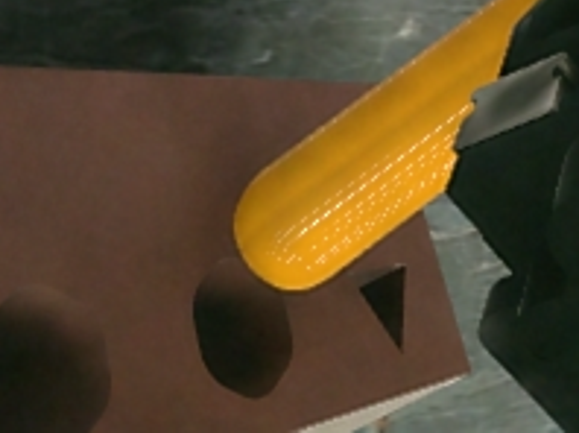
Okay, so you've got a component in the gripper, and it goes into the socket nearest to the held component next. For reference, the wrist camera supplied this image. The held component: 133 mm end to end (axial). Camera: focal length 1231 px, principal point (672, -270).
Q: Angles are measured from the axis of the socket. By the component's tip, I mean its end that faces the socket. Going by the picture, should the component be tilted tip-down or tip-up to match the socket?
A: tip-up
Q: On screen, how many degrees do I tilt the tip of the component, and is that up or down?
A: 9.4°, up
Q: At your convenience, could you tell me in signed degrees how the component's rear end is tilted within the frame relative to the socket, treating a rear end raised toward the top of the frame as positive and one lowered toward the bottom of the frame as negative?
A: +9.4°
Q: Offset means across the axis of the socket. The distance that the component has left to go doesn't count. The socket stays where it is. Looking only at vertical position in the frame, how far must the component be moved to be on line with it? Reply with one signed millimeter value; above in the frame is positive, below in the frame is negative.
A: -7.6 mm
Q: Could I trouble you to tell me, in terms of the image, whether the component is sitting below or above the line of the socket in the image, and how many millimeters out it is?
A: Above, 7.6 mm
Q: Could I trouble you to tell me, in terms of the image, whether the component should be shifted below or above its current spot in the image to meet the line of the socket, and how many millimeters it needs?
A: Below, 7.6 mm
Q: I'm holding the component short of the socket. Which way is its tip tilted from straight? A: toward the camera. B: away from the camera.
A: A
